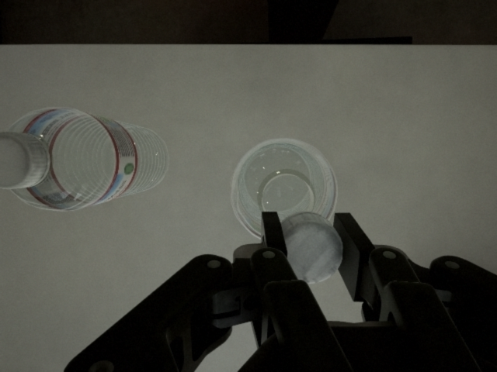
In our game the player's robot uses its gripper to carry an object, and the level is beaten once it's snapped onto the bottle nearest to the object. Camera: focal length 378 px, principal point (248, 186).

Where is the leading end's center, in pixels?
(304, 241)

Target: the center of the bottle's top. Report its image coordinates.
(286, 197)

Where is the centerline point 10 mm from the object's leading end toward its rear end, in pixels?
(308, 249)

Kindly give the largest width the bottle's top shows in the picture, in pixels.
59 px

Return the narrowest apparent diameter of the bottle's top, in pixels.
58 px

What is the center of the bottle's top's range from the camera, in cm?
19.2 cm

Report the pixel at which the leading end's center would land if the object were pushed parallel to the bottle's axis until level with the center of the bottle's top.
(300, 231)

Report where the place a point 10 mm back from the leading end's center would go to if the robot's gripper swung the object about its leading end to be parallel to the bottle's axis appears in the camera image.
(307, 246)

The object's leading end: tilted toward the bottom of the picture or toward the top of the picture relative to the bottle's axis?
up

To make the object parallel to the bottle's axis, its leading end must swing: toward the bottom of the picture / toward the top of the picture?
down

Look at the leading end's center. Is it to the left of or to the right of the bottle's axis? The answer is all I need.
right

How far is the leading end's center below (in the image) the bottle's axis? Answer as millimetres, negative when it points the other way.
17.2

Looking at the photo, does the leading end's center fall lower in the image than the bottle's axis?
yes

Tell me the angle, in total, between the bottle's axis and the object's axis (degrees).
9 degrees
